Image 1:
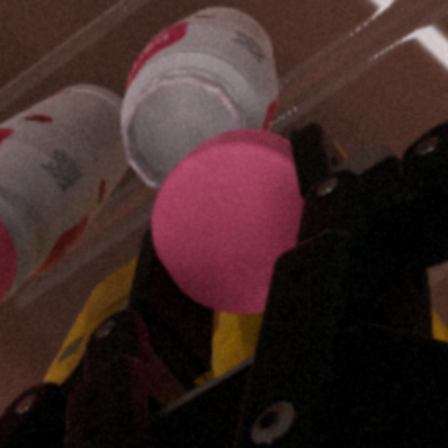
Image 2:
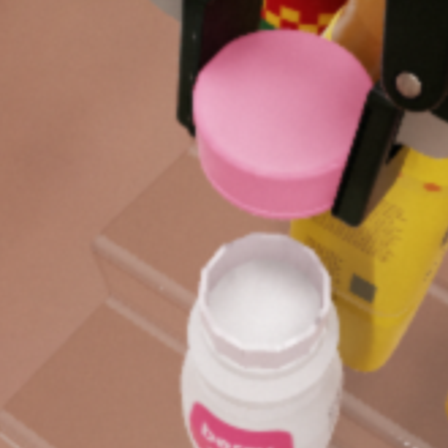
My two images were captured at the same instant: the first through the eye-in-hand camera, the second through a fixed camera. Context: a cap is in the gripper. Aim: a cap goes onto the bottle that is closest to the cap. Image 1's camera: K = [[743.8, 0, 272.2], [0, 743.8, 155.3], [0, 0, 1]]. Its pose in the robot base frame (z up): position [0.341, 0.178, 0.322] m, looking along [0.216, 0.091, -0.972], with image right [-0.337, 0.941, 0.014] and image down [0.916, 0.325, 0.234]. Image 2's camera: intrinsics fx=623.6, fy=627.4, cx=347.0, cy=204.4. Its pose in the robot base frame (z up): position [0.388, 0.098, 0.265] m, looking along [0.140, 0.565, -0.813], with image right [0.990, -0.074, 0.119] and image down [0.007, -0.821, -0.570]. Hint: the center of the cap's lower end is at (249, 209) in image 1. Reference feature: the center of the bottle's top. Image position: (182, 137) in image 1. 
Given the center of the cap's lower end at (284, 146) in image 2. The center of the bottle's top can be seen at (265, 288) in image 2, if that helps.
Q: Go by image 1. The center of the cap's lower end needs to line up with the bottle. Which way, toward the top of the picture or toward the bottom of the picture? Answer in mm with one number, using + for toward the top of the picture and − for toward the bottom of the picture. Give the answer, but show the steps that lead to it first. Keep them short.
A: Leading end at (249, 209), bottle at (182, 137)
Gap along the axis ≈ 30.6 mm
Pushed straight on, it lands at (251, 176)
Its miss has a component of 38.7 px toward the bottom of the picture
Scale that way ≈ 3.48 px/mm
Offset = 38.7 / 3.48 = 11.1 mm
=> 11.1
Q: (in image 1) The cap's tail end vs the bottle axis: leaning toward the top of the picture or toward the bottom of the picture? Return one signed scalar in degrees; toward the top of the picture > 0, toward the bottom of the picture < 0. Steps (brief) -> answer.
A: Leading end at (249, 209)
10 mm back along its center line: (243, 220)
If it were straight, that would be at (248, 222)
The difference has a component of 2.4 px toward the top of the picture
At about 4.18 px/mm, that's 2.4 / 4.18 = 0.6 mm
Its tail end leans asin(0.6 / 10) = 3° that way, so its leading end points toward the bottom of the picture
=> 3
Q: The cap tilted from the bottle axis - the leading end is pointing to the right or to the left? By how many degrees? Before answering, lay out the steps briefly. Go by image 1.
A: Leading end at (249, 209)
10 mm back along its center line: (243, 220)
If it were straight, that would be at (248, 222)
The difference has a component of 4.8 px to the left
At about 4.39 px/mm, that's 4.8 / 4.39 = 1.1 mm
Its tail end leans asin(1.1 / 10) = 6° that way, so its leading end points to the right
=> 6 degrees right
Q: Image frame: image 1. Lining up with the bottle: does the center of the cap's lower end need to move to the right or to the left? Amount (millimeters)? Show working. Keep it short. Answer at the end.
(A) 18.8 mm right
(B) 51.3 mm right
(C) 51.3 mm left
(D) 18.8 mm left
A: Leading end at (249, 209), bottle at (182, 137)
Gap along the axis ≈ 30.6 mm
Pushed straight on, it lands at (251, 176)
Its miss has a component of 67.5 px to the right
Scale that way ≈ 3.59 px/mm
Offset = 67.5 / 3.59 = 18.8 mm
=> D
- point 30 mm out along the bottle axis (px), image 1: (169, 164)
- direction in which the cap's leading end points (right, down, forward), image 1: [0.10, -0.18, 0.98]
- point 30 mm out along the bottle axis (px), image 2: (267, 224)
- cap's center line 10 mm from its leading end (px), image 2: (285, 121)
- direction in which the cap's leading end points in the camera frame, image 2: [-0.11, 0.47, 0.88]
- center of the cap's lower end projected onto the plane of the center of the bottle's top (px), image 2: (280, 218)
